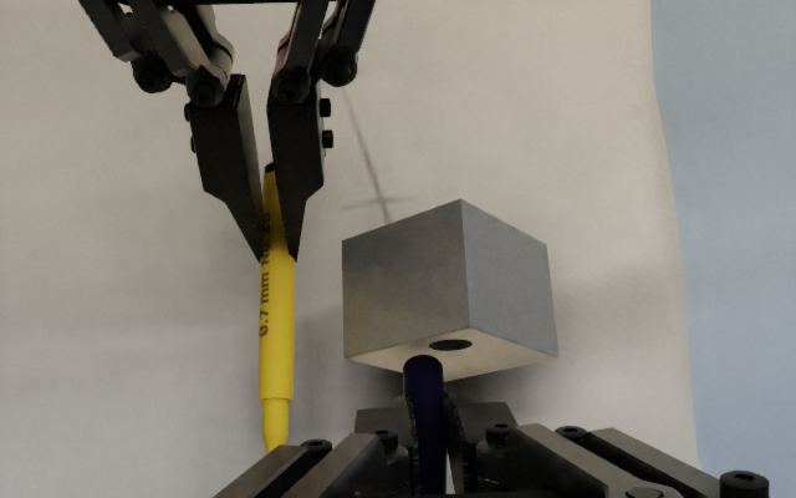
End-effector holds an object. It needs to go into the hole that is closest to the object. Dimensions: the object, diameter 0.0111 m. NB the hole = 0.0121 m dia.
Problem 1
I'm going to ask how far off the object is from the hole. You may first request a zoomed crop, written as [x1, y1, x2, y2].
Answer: [310, 288, 520, 498]
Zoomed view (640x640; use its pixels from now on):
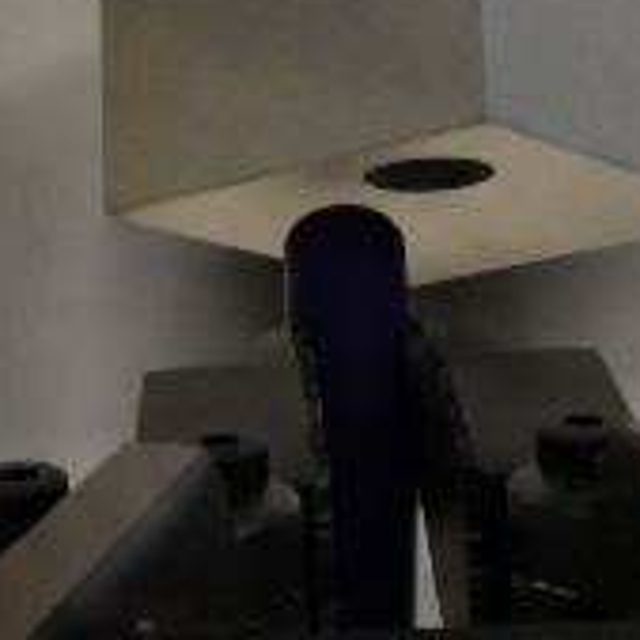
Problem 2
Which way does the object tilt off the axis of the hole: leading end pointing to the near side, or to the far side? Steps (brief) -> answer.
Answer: If it were straight, the object would be seen about 77° from end-on
It's seen about 52° from end-on
Its back end leans 77 - 52 = 25° to the near side, so its leading end points to the far side
So: Far side
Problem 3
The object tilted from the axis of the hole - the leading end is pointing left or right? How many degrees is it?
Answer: Left, 1 deg
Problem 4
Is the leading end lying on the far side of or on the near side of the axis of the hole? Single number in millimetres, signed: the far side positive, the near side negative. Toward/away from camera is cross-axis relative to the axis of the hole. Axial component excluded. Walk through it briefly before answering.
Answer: Leading end at (343, 238), hole at (429, 175)
Gap along the axis ≈ 4.9 mm
Pushed straight in, it lands at (340, 186)
Its miss has a component of 6.9 px to the far side
Scale that way ≈ 2.78 px/mm
Offset = 6.9 / 2.78 = 2.5 mm
So: 2.5
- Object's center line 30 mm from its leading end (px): (360, 527)
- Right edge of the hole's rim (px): (496, 171)
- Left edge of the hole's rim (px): (362, 178)
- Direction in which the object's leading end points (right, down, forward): [-0.03, -0.70, 0.71]
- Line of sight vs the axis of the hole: 75 deg
